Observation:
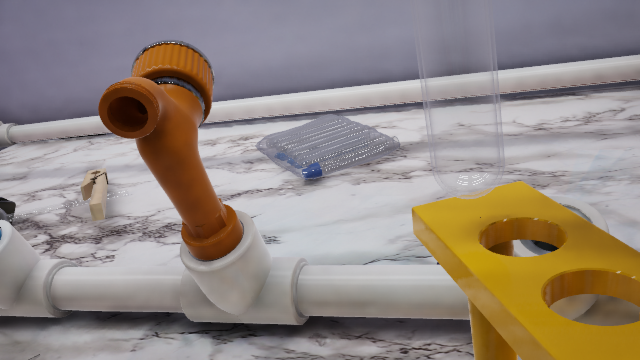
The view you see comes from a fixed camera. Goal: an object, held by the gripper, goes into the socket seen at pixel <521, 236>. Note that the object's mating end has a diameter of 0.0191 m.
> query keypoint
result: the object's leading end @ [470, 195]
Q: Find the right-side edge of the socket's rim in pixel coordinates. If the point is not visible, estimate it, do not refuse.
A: [566, 234]
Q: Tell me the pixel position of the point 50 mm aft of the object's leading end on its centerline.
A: [451, 14]
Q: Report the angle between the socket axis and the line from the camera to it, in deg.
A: 62.5°
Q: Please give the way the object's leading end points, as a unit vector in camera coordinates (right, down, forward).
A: [0.19, 0.92, 0.36]
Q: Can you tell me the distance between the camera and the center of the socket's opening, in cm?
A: 16.6 cm
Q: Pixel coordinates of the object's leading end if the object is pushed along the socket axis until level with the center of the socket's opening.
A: [473, 226]
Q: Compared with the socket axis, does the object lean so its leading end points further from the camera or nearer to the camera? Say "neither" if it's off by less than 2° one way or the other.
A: neither
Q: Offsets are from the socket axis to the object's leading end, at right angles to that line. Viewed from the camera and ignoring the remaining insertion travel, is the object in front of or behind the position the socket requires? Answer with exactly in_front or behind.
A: behind
